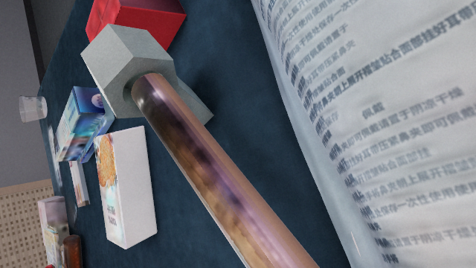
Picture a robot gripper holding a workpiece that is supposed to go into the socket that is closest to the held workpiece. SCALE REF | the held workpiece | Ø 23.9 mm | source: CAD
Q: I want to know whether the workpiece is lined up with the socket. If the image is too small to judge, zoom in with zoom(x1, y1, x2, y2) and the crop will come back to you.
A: zoom(100, 50, 240, 190)
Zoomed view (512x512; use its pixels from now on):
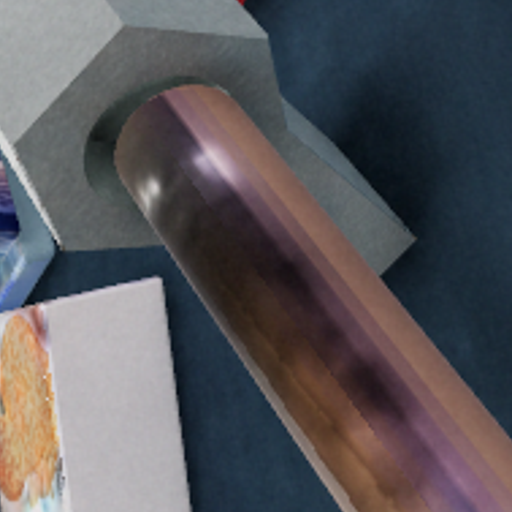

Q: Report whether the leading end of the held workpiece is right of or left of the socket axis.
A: right

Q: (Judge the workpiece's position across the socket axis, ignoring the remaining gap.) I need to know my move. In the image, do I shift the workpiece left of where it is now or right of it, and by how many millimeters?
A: Left of it, 2.5 mm

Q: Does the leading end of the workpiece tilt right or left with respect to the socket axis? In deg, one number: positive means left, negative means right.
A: 0

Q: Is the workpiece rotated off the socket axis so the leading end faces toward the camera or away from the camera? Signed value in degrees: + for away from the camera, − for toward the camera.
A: 1
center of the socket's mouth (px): (165,146)
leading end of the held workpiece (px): (179,140)
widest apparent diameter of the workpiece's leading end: 138 px
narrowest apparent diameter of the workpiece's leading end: 105 px
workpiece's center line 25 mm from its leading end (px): (244,228)
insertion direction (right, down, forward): [-0.58, -0.65, 0.48]
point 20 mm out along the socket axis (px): (217,217)
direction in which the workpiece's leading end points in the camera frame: [-0.58, -0.65, 0.50]
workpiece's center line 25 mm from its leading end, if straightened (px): (245,229)
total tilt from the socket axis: 1 degree
